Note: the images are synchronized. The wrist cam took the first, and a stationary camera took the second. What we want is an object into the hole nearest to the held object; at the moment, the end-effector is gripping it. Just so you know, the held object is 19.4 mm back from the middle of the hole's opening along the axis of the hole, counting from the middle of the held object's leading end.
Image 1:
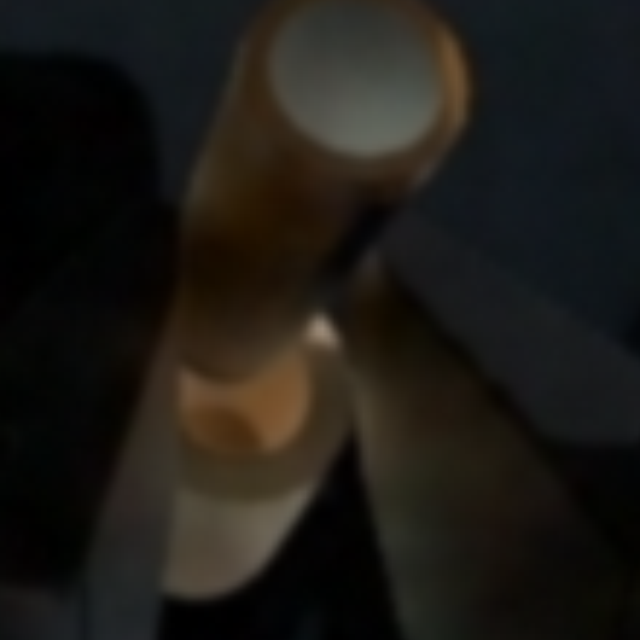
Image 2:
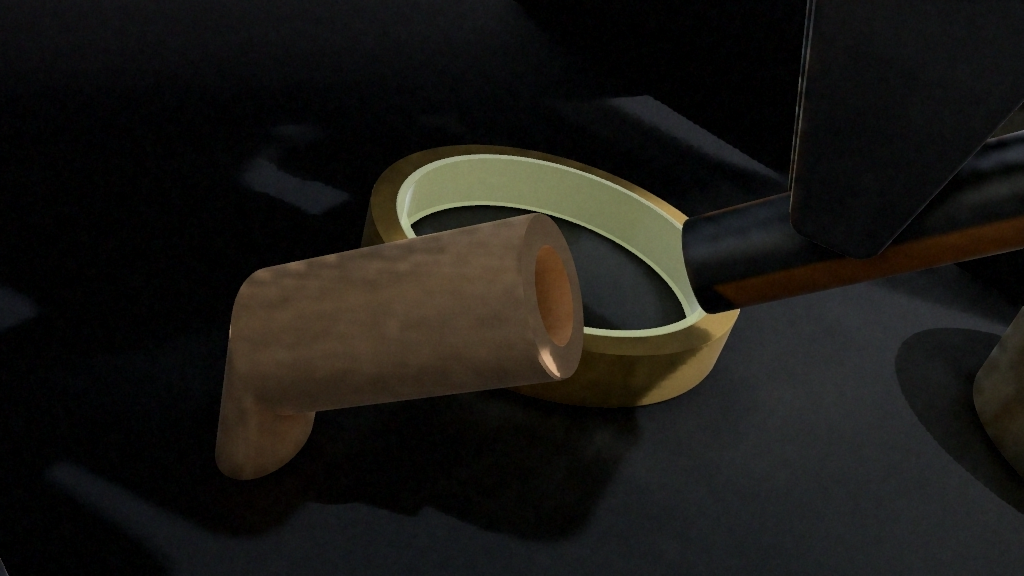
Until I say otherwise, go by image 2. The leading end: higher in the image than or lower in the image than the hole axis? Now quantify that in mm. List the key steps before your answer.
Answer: Leading end at (689, 268), hole at (554, 295)
Gap along the axis ≈ 19.4 mm
Pushed straight in, it lands at (562, 289)
Its miss has a component of 4.1 px up in the image
Scale that way ≈ 6.72 px/mm
Offset = 4.1 / 6.72 = 0.6 mm
Answer: 0.6 mm higher

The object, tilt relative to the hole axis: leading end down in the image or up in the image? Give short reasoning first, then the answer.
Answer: Leading end at (689, 268)
30 mm back along its center line: (912, 215)
If it were straight, that would be at (915, 230)
The difference has a component of 15.3 px up in the image
At about 7.73 px/mm, that's 15.3 / 7.73 = 2.0 mm
Its tail end leans asin(2.0 / 30) = 4° that way, so its leading end points down in the image
Answer: down

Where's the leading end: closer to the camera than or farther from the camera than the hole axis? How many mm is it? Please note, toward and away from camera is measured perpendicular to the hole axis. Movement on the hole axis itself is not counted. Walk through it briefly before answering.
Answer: Image 2: leading end at (689, 268), hole at (554, 295)
Image 1: leading end at (224, 313), hole at (239, 385)
Let g be the gap along the axis, d the offset away from image 2's camera, and s the offset downward in image 2
s ≈ -0.6 mm
In image 2 it looks 19.5 mm out along the axis: 0.94 g + 0.34 d = 19.5
In image 1 it looks -3.7 mm across the axis (right is positive): -0.99 d - 0.14 s = -3.7
Solving: g = 19.4 mm, d = 3.8 mm
Answer: 3.8 mm farther

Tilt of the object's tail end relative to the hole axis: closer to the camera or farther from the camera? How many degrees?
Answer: 3 degrees closer
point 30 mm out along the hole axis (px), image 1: (282, 273)
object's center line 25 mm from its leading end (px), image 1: (276, 219)
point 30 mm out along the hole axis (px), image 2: (762, 261)
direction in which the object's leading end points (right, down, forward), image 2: [-0.87, 0.22, 0.43]
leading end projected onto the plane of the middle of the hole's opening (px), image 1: (202, 381)
